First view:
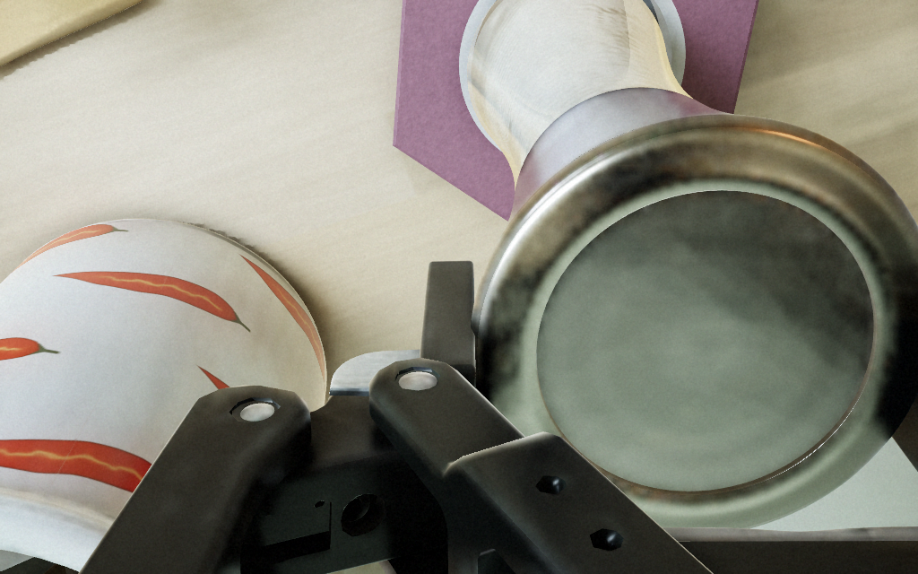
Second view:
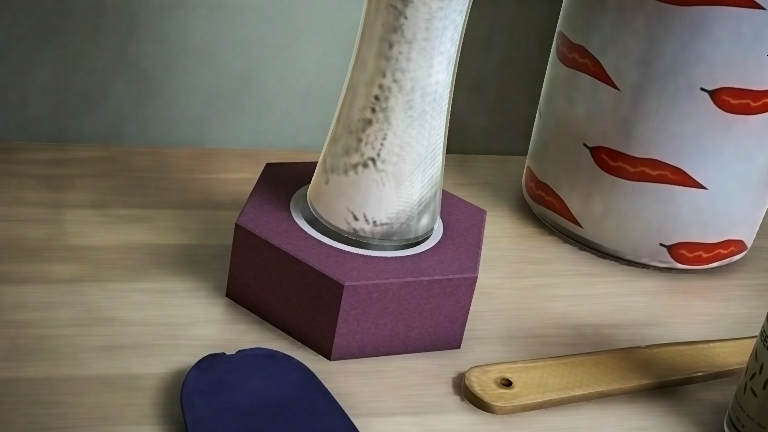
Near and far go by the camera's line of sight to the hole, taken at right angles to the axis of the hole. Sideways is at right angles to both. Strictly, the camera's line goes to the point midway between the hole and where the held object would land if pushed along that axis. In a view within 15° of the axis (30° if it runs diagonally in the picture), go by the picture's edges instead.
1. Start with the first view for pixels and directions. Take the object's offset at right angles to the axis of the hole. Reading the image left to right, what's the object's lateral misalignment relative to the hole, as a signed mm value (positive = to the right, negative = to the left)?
-2.5 mm

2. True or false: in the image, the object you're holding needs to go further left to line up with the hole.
False

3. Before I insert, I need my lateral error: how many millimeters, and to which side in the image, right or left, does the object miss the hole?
2.5 mm, left

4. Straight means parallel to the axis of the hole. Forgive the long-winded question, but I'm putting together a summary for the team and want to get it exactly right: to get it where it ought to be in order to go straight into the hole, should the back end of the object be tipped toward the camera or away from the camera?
Away

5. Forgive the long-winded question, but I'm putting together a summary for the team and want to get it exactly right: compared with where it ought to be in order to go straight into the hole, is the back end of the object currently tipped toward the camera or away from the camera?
Toward
